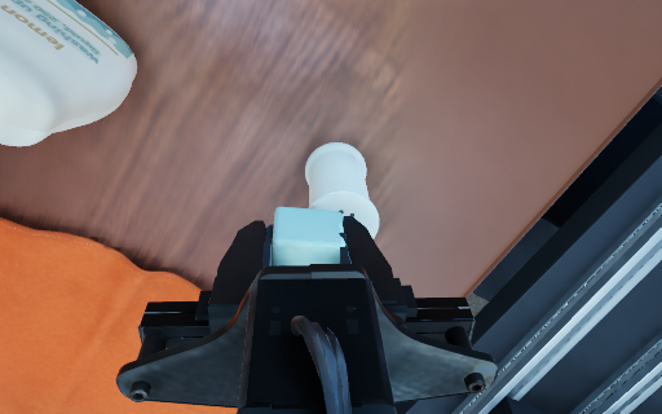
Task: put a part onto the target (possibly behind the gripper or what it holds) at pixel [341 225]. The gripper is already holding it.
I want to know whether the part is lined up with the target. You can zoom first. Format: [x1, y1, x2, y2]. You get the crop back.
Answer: [190, 40, 470, 320]
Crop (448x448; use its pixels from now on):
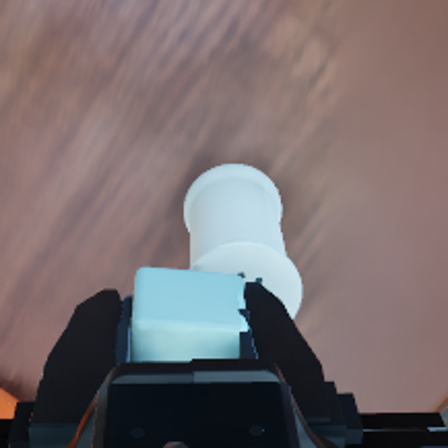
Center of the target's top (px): (242, 297)
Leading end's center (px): (185, 313)
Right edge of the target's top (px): (303, 293)
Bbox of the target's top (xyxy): [181, 243, 302, 347]
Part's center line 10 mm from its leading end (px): (186, 336)
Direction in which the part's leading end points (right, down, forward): [-0.06, -0.49, 0.87]
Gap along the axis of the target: 7 mm
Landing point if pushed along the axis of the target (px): (185, 297)

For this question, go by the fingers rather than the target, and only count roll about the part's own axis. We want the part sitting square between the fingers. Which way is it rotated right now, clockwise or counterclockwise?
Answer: Right now it's rotated clockwise, by 5°.

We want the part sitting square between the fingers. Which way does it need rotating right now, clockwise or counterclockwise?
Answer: It needs rotating counterclockwise, by 5°.

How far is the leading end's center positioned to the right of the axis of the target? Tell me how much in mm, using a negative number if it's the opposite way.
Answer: -14
